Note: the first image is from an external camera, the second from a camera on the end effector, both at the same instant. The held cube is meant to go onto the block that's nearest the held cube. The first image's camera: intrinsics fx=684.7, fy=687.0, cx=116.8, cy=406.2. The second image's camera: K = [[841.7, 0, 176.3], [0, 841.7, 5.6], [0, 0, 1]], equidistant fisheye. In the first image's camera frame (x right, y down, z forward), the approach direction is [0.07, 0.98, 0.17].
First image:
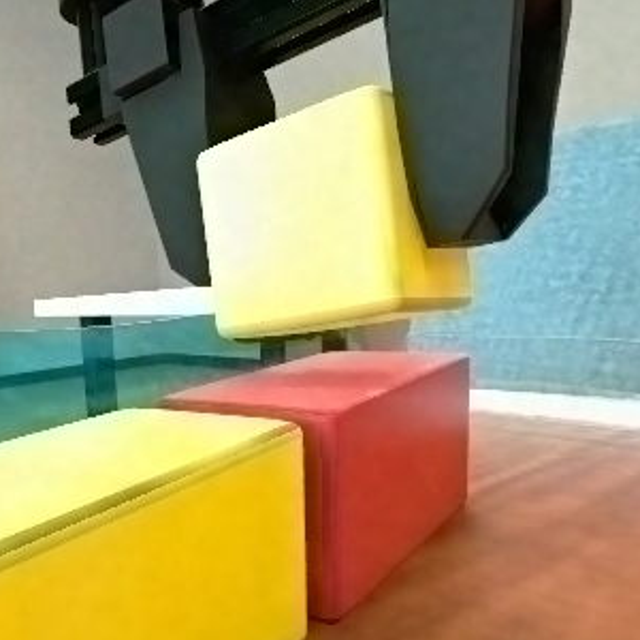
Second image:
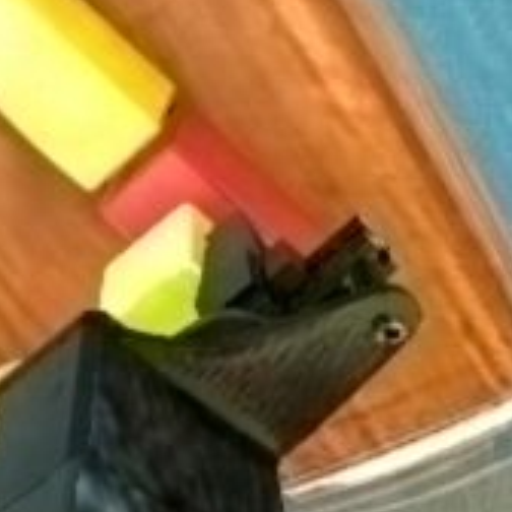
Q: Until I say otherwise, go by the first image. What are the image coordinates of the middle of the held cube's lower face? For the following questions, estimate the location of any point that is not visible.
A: [344, 324]
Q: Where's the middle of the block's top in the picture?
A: [329, 372]
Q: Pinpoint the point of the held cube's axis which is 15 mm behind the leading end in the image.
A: [334, 228]
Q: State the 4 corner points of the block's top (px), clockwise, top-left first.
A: [148, 398], [326, 350], [474, 352], [334, 411]
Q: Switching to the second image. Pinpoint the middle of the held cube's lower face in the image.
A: [184, 270]
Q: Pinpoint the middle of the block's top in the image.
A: [217, 254]
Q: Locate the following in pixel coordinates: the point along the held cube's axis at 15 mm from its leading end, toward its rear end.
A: [184, 302]
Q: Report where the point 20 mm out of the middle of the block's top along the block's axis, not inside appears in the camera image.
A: [209, 298]
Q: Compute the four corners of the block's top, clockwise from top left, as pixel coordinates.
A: [93, 211], [170, 142], [339, 294], [259, 351]
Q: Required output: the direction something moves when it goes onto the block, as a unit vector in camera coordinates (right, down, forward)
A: [0.14, -0.27, 0.95]
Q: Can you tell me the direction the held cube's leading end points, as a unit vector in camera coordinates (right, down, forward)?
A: [0.01, -0.22, 0.97]
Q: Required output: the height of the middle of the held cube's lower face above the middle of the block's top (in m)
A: 0.0085 m
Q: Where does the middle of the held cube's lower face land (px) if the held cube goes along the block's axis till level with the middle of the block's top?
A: [188, 252]
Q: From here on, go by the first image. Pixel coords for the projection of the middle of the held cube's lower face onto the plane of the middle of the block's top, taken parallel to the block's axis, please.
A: [345, 378]
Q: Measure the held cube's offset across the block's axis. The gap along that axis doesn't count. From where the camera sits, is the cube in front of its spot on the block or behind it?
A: in front
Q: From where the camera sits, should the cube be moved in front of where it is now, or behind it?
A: behind
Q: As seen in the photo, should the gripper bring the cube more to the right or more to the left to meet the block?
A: It should bring it more to the left.
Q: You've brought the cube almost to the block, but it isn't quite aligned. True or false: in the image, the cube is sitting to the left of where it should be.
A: False
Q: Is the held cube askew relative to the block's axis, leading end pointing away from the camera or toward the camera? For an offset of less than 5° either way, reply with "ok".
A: toward
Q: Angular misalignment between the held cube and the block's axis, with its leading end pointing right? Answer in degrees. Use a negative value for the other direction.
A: 5.2
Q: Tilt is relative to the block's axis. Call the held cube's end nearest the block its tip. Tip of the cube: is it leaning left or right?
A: Right.
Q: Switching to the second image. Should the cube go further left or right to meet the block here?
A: right
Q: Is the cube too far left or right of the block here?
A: left
